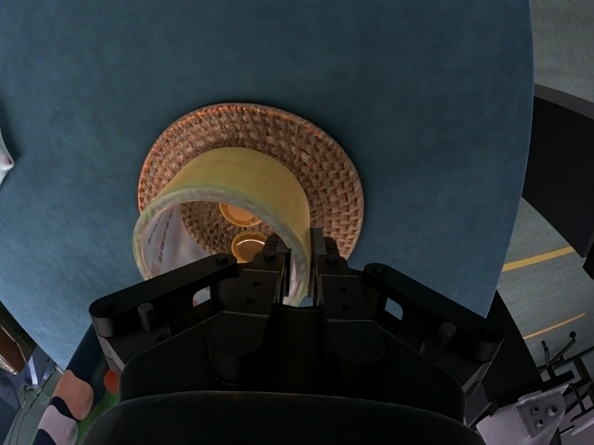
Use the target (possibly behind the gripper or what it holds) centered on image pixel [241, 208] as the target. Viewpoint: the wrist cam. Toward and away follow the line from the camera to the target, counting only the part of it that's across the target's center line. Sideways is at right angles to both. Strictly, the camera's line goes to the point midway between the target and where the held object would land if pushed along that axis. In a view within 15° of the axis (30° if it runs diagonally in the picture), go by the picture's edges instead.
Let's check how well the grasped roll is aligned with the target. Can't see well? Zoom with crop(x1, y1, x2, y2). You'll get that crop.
crop(120, 90, 320, 290)
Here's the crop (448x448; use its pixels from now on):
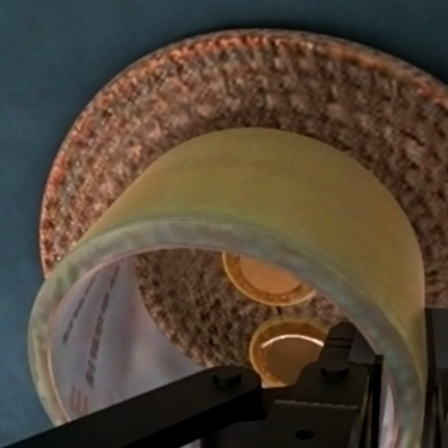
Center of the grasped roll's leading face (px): (262, 281)
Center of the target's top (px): (271, 265)
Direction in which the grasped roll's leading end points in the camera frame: [0.04, -0.53, 0.85]
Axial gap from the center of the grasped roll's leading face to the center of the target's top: 1.7 mm
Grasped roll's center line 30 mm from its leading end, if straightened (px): (236, 346)
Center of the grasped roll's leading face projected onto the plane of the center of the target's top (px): (264, 278)
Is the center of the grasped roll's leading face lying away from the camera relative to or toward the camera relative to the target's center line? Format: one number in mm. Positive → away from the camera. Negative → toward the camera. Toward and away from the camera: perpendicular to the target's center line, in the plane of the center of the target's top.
4.9
